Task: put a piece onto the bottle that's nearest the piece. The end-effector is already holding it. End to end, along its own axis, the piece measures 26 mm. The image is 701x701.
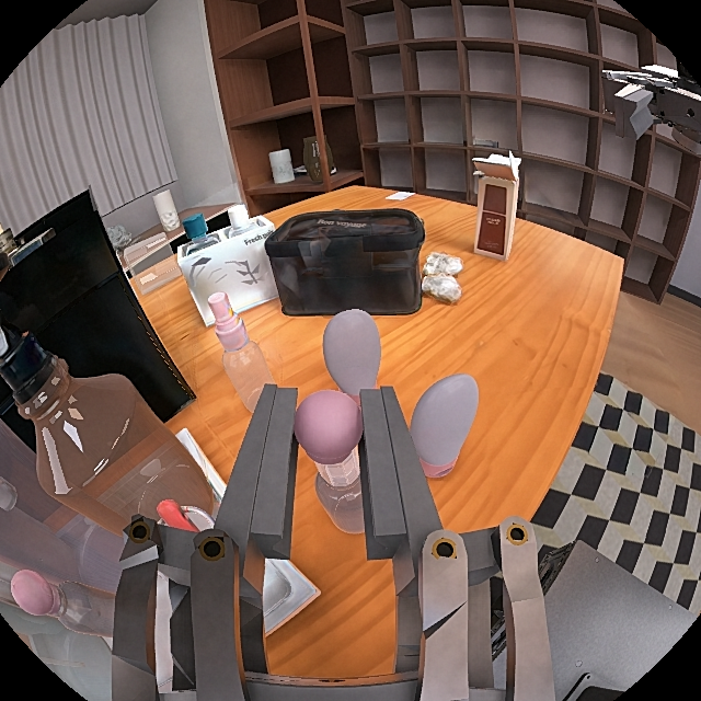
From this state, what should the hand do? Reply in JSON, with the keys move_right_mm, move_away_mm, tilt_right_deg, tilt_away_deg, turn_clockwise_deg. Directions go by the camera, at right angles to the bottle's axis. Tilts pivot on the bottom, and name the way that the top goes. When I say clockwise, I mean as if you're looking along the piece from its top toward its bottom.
{"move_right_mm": 1.6, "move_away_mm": -0.5, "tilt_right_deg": -11, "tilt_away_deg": -1, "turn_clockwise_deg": 0}
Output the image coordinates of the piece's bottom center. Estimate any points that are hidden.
[328, 444]
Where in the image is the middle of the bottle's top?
[333, 447]
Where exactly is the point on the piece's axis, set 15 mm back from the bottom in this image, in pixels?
[328, 421]
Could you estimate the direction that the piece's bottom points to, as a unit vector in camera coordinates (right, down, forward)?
[-0.06, 0.78, 0.62]
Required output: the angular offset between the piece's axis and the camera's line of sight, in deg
34
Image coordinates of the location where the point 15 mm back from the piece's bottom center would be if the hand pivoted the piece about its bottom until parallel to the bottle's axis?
[321, 423]
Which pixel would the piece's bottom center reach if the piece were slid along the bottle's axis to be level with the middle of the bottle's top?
[329, 447]
